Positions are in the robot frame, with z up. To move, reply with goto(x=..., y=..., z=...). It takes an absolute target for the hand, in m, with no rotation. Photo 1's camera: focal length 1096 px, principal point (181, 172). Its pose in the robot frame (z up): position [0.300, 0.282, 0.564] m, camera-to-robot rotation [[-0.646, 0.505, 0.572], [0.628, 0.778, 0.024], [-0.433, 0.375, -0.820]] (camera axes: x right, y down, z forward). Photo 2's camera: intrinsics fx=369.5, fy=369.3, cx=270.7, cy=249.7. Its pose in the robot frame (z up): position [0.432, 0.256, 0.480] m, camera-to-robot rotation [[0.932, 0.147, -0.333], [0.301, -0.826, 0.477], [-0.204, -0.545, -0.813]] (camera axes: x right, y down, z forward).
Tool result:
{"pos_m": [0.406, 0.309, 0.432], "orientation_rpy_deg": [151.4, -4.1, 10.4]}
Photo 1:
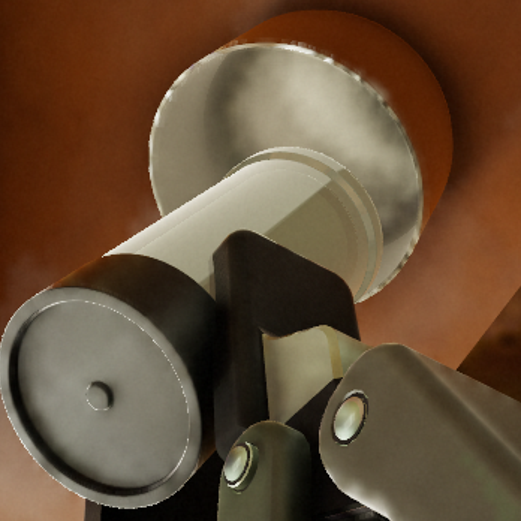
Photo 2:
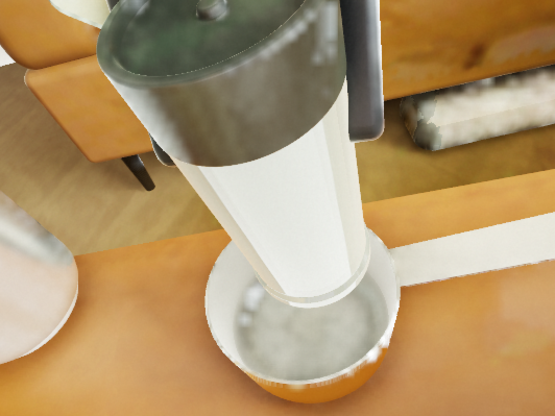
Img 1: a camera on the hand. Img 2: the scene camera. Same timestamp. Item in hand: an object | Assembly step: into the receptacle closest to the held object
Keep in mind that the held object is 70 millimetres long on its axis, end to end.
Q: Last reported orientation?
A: [151.4, -4.1, 10.4]
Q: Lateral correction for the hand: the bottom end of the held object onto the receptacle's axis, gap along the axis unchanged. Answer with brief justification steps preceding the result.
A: Now at [0.406, 0.309, 0.432]
Move by [-0.002, -0.009, 0.000]
x: 0.406 - 0.002 = 0.404
y: 0.309 - 0.009 = 0.300
z: 0.432 + 0.000 = 0.432
Answer: goto(x=0.404, y=0.300, z=0.432)
